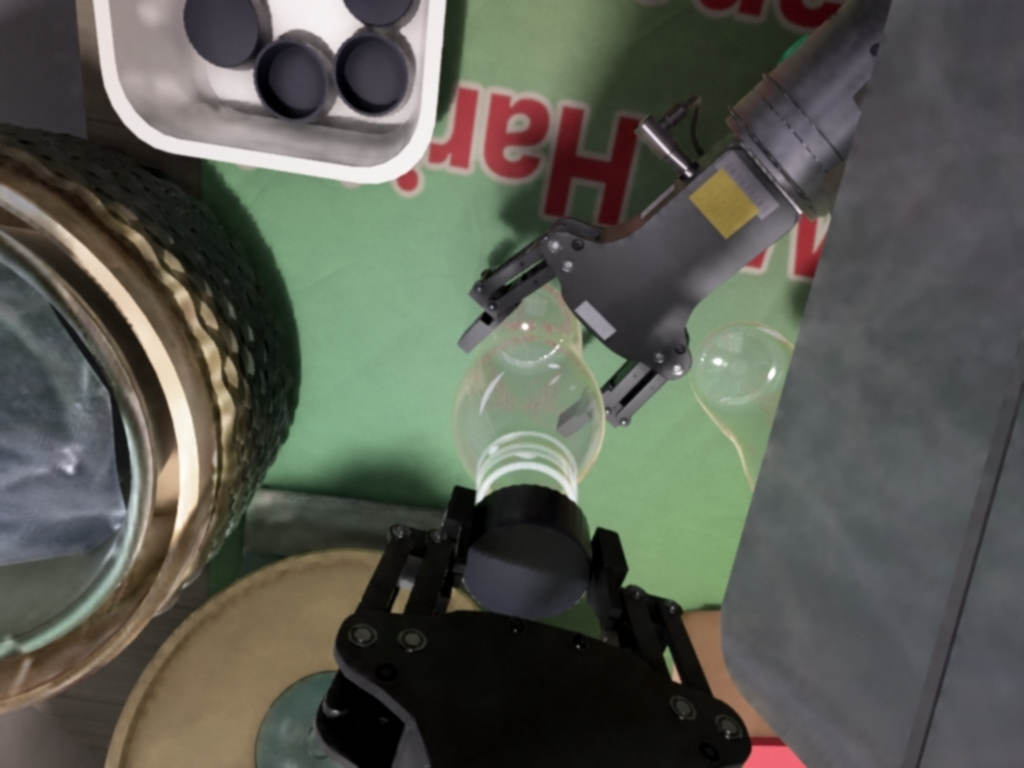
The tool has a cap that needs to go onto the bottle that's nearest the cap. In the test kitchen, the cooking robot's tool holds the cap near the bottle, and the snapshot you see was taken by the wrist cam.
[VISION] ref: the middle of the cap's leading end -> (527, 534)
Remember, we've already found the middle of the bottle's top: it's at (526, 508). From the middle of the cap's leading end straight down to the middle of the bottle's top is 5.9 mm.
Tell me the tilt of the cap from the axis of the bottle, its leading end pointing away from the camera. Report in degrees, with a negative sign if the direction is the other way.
-5
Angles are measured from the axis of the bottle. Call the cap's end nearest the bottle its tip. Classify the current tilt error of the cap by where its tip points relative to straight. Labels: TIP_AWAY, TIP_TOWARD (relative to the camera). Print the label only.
TIP_TOWARD
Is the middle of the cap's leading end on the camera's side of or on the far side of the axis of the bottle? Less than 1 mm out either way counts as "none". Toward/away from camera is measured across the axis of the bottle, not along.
far side
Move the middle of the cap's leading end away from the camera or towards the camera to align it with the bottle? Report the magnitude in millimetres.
6 mm towards
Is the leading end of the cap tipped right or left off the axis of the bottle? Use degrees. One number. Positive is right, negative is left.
1
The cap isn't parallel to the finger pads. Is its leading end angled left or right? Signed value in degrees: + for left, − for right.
0
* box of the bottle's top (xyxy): [475, 463, 577, 550]
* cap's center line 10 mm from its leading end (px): (526, 555)
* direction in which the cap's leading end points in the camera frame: [0.06, -0.45, 0.89]
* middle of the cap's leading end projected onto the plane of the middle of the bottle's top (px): (527, 523)
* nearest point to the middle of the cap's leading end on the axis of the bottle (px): (526, 518)
